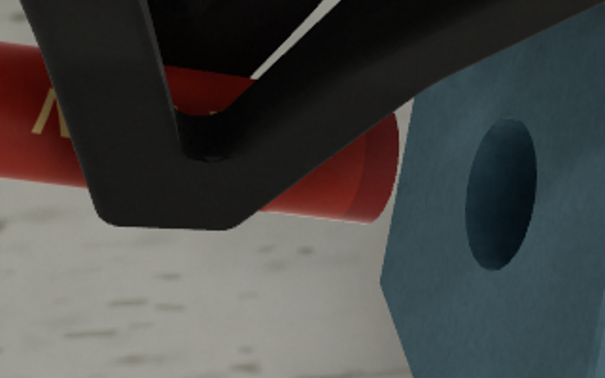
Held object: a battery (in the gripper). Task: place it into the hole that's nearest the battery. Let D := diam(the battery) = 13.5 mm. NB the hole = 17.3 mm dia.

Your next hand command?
Move the battery 1.5 mm toward the bottom of the picture and 4.0 mm to the far side. Then push it straight in.
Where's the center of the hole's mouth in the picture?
(500, 193)
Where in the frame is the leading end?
(382, 162)
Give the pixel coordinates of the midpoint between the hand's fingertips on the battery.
(155, 161)
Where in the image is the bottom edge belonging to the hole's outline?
(489, 271)
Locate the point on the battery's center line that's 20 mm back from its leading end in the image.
(206, 138)
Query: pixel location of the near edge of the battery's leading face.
(408, 166)
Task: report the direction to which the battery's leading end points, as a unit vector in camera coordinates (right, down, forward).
[0.87, 0.09, 0.49]
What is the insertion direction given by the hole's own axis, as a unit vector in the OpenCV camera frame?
[0.87, 0.09, 0.48]
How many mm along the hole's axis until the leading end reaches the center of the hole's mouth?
16.4 mm
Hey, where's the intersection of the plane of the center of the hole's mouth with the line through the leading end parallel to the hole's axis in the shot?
(517, 182)
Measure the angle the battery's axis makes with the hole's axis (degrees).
1°
